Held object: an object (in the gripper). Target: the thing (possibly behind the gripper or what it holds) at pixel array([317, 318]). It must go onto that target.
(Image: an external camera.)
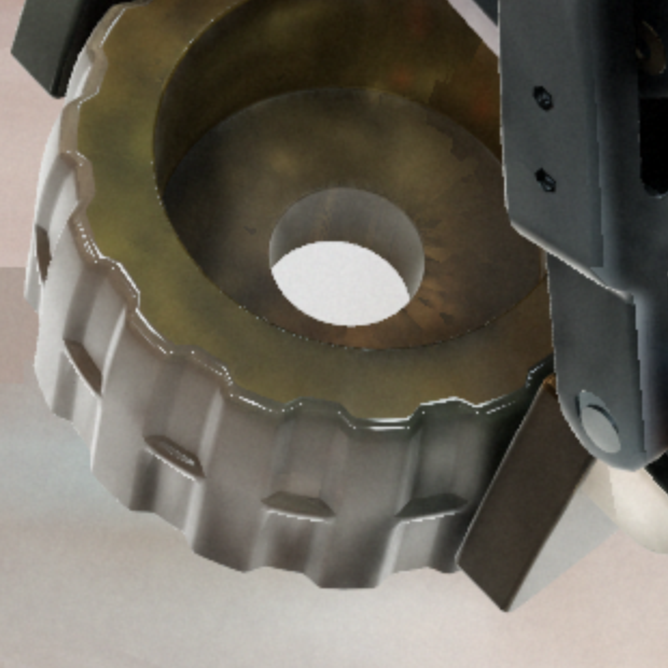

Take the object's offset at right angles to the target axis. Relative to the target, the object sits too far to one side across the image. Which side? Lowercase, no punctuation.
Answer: right

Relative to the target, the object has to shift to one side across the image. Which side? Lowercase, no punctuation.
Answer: left

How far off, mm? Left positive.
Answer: -2 mm

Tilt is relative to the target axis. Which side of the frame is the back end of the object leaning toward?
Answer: Right

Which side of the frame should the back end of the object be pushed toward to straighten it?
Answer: Left

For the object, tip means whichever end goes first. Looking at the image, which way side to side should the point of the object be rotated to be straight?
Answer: Right

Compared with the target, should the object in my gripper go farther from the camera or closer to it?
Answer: It should go farther from the camera.

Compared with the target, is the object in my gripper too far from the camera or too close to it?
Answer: It's too close to the camera.

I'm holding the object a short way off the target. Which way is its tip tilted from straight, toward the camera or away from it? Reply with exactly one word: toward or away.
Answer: toward

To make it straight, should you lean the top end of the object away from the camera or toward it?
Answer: toward

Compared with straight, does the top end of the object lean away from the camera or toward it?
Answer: away
